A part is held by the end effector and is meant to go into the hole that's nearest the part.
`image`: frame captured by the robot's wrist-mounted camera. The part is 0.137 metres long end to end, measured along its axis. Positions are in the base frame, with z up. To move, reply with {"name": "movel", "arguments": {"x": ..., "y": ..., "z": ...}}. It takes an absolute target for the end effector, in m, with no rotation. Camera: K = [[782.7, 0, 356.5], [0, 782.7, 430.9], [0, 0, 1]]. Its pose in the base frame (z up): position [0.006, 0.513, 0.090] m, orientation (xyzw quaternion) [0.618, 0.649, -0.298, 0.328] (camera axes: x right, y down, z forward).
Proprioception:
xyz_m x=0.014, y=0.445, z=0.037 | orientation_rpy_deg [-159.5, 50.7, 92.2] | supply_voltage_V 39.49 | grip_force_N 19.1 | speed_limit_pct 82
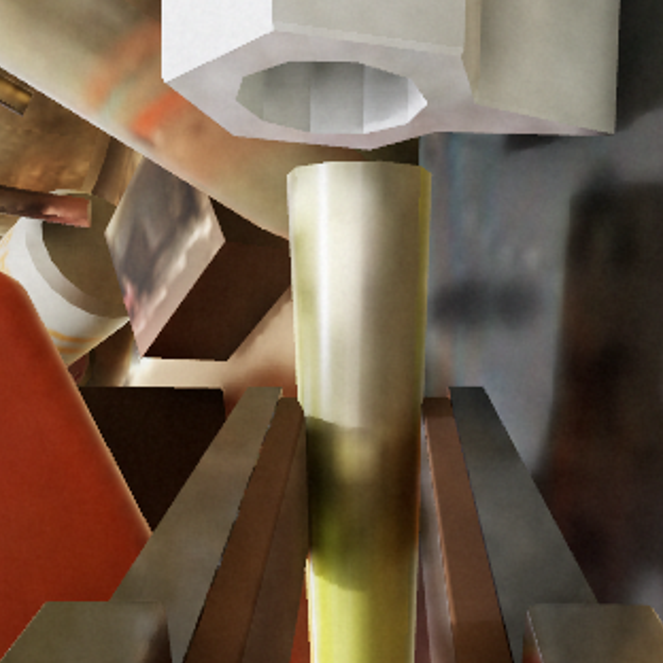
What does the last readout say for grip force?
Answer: 19.1 N

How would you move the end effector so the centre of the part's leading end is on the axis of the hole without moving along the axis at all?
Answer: {"name": "movel", "arguments": {"x": 0.014, "y": 0.441, "z": 0.038}}
